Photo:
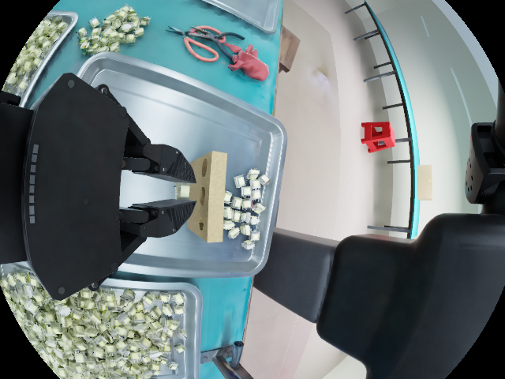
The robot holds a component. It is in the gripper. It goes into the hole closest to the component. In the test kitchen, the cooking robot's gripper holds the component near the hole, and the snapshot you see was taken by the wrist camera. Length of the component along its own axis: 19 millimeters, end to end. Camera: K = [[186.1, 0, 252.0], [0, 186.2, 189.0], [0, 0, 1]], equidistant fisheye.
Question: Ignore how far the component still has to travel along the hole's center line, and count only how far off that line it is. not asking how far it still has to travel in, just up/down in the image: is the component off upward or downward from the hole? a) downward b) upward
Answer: b
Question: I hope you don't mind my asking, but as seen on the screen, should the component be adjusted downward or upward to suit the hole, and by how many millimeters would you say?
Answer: Downward, 4 mm
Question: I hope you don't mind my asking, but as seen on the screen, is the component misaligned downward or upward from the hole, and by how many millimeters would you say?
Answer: Upward, 4 mm
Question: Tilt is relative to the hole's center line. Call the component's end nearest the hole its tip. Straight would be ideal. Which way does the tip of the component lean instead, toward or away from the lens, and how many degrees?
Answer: Away from the lens, 8°
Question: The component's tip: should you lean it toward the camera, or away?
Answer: toward
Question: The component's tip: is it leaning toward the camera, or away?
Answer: away
